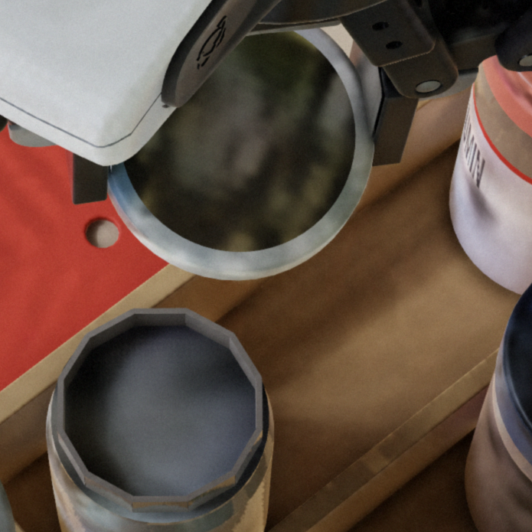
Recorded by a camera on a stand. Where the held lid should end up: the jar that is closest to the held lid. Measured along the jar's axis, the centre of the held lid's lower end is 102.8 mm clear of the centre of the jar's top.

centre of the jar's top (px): (159, 403)
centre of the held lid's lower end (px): (233, 144)
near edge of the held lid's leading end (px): (233, 281)
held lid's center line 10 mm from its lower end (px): (236, 135)
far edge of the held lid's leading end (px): (233, 10)
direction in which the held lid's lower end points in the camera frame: [-0.05, 0.15, 0.99]
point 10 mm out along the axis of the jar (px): (158, 389)
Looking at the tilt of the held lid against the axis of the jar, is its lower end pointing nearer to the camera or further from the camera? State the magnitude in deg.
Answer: 14 degrees further
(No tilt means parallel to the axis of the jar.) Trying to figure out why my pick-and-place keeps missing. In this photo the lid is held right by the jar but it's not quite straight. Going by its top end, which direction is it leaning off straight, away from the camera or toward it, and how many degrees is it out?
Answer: Toward the camera, 14°
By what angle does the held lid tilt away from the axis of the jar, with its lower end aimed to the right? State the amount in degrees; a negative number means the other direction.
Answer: -3
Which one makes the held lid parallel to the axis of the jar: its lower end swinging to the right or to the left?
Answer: right
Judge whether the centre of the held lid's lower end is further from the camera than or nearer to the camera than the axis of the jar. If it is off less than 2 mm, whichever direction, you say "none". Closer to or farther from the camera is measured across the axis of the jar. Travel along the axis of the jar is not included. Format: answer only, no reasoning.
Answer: further
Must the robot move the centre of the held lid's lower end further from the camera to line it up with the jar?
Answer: no
